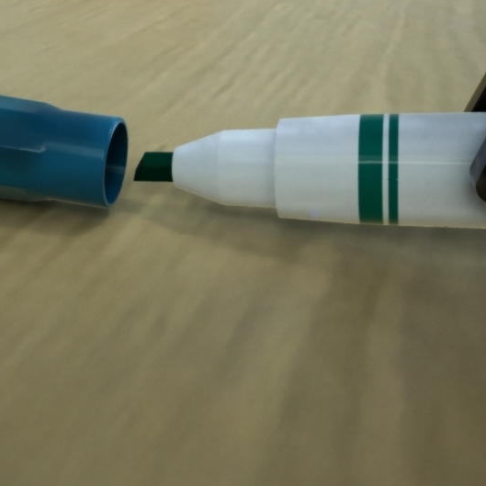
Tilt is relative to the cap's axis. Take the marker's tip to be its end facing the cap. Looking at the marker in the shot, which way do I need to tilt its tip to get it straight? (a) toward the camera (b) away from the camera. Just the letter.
a
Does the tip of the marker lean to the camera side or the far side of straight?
It leans to the far side, by 2.4°.
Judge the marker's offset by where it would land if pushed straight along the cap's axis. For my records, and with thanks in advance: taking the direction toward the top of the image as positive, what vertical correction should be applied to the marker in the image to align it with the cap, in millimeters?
+0.7 mm
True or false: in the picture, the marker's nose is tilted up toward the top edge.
False
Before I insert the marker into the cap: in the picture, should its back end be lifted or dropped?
Dropped
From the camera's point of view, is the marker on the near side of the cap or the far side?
The far side.
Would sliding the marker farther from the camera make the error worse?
Yes
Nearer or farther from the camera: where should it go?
nearer
